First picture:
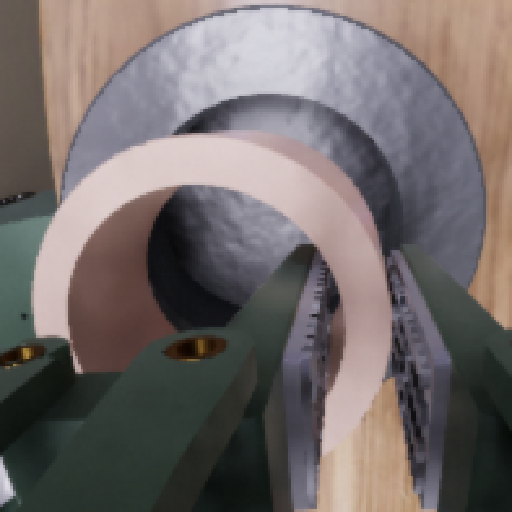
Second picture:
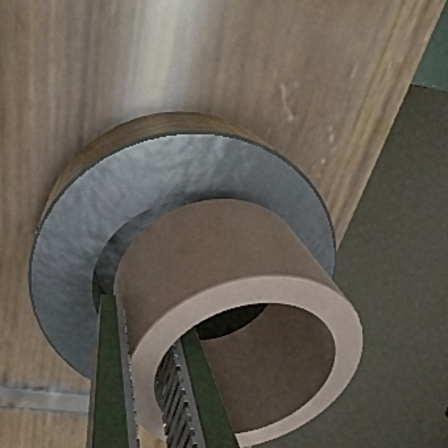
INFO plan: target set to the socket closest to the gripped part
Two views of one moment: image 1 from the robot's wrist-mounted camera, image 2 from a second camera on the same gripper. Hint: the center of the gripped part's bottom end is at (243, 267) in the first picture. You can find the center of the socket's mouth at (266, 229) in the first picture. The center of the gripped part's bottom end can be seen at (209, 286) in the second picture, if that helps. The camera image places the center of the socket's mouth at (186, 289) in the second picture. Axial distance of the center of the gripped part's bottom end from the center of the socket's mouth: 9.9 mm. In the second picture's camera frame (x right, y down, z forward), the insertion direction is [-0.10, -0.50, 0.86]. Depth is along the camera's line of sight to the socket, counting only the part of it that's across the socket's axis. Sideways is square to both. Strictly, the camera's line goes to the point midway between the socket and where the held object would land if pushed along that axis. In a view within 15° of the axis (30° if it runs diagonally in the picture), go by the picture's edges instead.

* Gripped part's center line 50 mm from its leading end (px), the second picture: (245, 376)
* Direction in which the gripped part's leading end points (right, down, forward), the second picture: [-0.15, -0.57, 0.81]
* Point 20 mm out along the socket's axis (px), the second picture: (193, 314)
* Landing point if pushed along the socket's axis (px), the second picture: (205, 274)

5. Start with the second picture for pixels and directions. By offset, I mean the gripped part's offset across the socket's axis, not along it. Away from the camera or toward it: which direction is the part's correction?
Away from the camera.

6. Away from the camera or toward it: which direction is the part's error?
Toward the camera.
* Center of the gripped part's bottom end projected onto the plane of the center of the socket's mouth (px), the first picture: (247, 256)

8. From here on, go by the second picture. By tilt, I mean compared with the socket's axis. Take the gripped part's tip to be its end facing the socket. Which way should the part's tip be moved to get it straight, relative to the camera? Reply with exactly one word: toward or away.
away

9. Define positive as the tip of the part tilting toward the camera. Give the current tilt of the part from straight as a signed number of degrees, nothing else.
6
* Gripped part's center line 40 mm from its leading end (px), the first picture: (209, 315)

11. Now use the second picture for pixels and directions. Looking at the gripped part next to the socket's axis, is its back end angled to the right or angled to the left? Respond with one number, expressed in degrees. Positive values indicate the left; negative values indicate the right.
-1

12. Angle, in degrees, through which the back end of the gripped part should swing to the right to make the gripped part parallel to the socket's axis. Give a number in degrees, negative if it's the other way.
-1
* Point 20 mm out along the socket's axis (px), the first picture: (261, 249)

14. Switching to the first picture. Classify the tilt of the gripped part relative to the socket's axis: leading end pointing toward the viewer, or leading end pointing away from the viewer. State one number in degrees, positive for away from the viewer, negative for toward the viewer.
3

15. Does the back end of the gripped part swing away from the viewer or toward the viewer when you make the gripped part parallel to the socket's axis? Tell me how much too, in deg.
Away, 3 degrees
